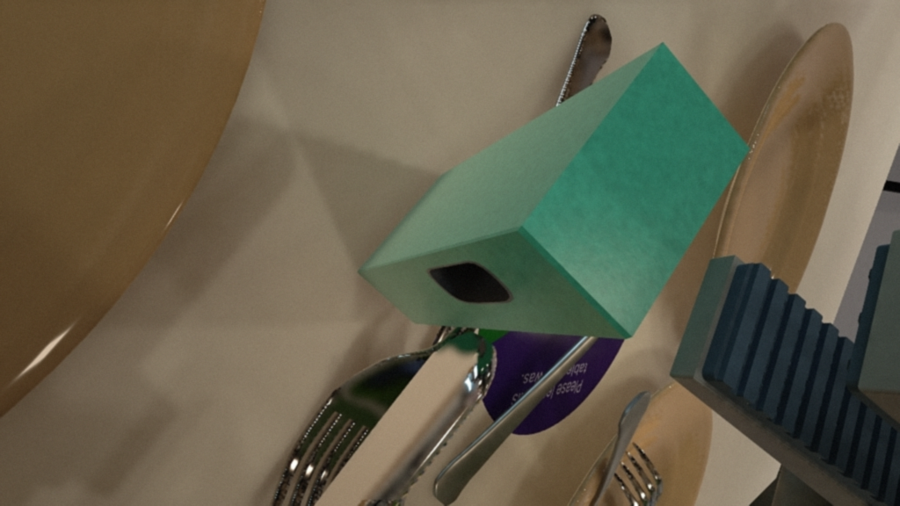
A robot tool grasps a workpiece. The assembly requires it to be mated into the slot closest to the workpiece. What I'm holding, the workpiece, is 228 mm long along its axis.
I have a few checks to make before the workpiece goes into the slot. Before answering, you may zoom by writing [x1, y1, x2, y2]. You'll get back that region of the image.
[280, 156, 630, 506]
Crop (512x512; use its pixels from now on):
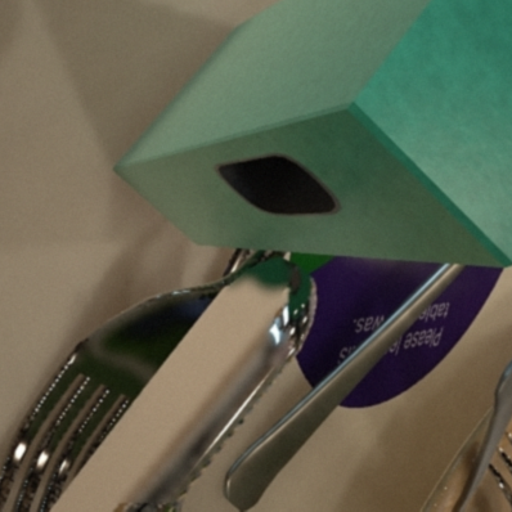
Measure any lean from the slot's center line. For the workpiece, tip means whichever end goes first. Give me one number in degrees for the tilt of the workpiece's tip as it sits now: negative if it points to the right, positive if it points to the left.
-2°
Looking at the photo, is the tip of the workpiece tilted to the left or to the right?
To the right.
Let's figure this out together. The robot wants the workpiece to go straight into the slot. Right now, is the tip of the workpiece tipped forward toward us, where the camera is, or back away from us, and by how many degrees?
Forward toward us, 9 degrees.
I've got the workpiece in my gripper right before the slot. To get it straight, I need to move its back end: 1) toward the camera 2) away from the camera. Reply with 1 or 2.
1
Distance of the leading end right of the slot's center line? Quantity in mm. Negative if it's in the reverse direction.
7.8
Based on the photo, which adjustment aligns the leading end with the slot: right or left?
left
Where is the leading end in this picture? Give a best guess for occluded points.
(298, 268)
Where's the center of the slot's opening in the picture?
(273, 187)
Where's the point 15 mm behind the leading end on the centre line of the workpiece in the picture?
(212, 375)
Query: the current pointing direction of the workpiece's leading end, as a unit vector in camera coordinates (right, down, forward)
[0.64, -0.75, 0.17]
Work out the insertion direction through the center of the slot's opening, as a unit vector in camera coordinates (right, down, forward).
[0.60, -0.74, 0.32]
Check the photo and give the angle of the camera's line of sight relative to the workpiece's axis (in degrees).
85
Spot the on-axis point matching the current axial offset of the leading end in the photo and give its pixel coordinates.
(243, 227)
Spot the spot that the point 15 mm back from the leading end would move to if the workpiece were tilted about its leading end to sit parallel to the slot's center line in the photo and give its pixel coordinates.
(217, 378)
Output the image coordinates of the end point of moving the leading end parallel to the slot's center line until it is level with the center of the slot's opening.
(327, 228)
